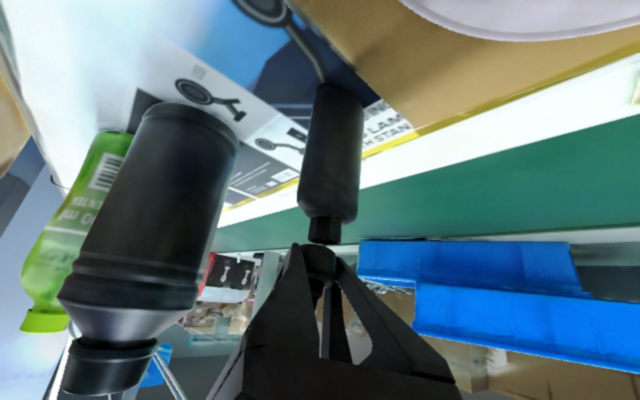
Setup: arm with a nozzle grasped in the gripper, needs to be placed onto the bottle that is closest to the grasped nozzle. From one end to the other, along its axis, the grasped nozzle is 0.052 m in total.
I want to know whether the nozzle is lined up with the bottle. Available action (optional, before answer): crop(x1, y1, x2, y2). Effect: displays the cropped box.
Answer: crop(260, 220, 360, 320)
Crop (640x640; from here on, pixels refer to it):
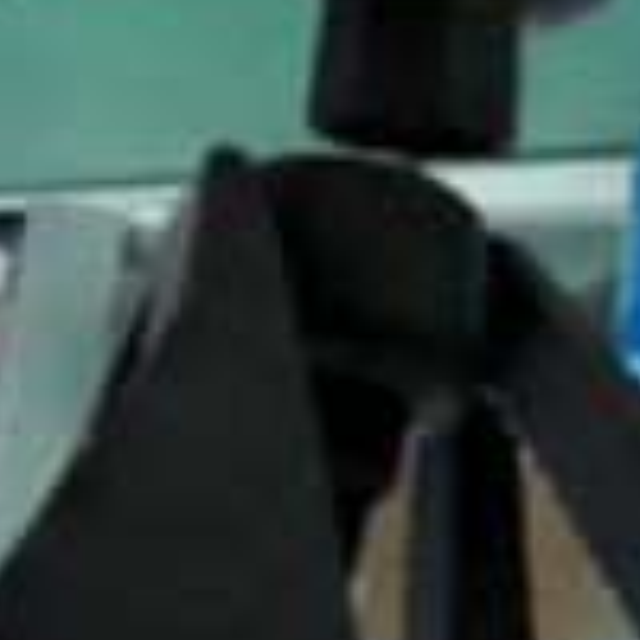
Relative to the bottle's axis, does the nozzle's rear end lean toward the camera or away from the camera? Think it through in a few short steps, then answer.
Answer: If it were straight, the nozzle would be seen about 82° from end-on
It's seen about 62° from end-on
Its rear end leans 82 - 62 = 20° toward the camera, so its leading end points away from the camera
Answer: toward
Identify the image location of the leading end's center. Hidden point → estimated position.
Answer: (348, 222)
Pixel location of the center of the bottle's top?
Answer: (411, 142)
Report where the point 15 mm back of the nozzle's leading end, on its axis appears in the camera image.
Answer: (328, 375)
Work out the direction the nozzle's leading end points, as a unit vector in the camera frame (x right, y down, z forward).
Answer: [0.10, -0.75, 0.65]
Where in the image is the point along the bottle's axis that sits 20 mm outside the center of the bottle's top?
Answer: (384, 357)
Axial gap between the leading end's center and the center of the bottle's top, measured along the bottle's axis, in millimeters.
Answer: 8.4 mm
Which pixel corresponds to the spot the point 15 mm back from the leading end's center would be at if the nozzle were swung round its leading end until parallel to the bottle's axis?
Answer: (325, 388)
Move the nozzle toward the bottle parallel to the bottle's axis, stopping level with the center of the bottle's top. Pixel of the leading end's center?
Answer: (360, 133)
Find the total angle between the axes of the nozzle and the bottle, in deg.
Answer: 20°
